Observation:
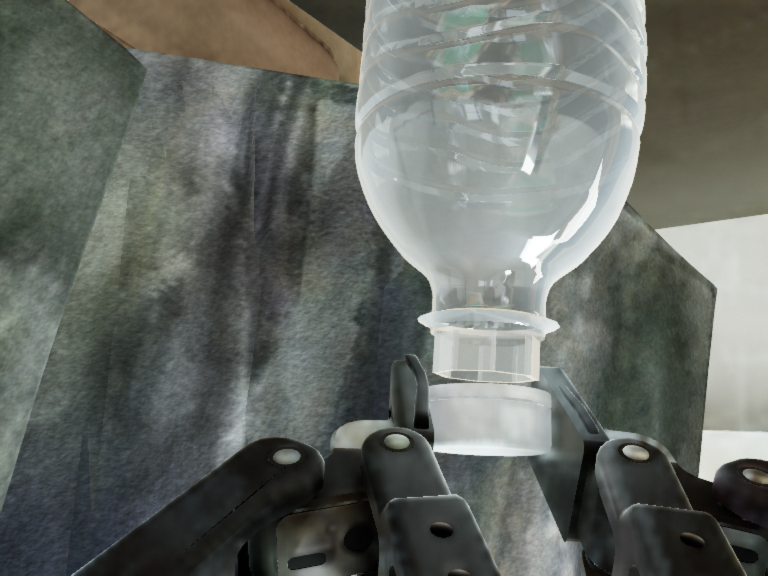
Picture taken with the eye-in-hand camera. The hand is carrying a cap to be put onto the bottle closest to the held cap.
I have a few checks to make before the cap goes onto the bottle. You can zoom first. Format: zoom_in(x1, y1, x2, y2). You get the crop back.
zoom_in(390, 310, 580, 500)
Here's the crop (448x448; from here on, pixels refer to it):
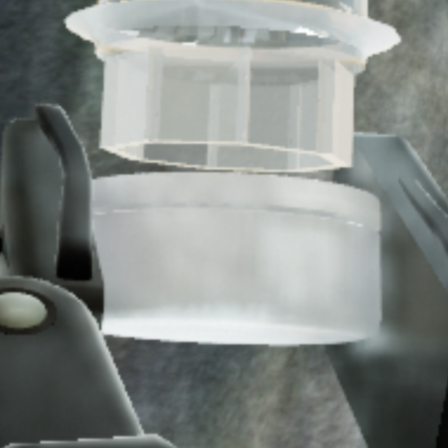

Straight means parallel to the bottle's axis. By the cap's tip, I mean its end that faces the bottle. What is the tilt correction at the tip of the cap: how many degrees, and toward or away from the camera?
3° toward the camera

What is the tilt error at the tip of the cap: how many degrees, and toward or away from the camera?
3° away from the camera

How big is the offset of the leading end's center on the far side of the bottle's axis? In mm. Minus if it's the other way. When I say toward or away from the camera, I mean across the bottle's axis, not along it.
-2

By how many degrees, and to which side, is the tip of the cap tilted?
2° to the left

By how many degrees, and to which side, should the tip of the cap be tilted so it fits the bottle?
2° to the right
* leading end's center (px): (220, 197)
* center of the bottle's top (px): (226, 157)
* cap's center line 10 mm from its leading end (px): (219, 308)
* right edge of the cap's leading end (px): (379, 202)
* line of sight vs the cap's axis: 81°
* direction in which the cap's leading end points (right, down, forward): [0.05, -0.96, 0.29]
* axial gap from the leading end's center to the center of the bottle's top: 4 mm
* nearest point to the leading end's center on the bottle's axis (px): (224, 199)
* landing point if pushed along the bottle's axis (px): (222, 155)
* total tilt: 4°
